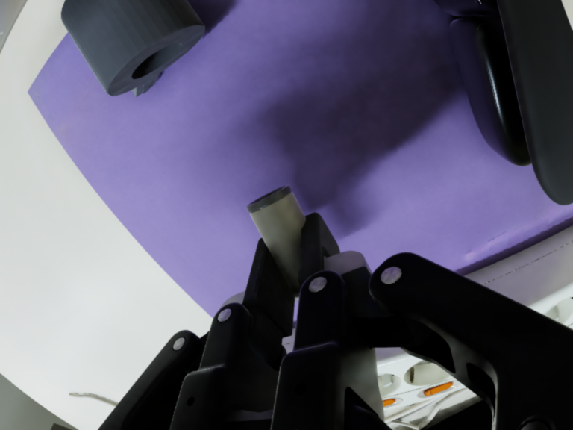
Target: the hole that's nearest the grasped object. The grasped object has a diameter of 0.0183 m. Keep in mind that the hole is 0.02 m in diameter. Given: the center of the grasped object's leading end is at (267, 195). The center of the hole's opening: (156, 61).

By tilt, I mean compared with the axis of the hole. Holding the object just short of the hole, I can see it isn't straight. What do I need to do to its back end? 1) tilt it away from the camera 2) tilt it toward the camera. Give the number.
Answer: 1
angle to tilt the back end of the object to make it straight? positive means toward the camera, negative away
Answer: -15°
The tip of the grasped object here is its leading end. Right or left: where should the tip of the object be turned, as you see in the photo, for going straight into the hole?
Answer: left
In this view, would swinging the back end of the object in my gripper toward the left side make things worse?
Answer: Yes
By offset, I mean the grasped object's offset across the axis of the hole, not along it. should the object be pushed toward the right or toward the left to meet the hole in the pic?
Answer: toward the left
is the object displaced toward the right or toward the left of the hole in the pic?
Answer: toward the right
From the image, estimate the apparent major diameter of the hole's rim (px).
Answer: 60
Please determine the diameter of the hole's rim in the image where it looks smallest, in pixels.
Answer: 14
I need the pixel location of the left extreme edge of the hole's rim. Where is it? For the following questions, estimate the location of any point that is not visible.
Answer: (132, 78)
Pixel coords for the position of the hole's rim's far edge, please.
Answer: (160, 65)
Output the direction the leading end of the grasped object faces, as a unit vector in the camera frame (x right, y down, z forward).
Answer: [-0.45, -0.88, -0.15]
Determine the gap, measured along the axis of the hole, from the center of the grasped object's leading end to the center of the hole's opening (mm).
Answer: 62
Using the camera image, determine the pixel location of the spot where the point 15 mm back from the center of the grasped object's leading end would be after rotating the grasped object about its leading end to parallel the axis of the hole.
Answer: (287, 225)
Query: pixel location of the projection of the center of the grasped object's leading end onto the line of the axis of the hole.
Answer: (255, 204)
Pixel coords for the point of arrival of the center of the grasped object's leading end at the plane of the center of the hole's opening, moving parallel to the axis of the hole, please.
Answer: (170, 52)
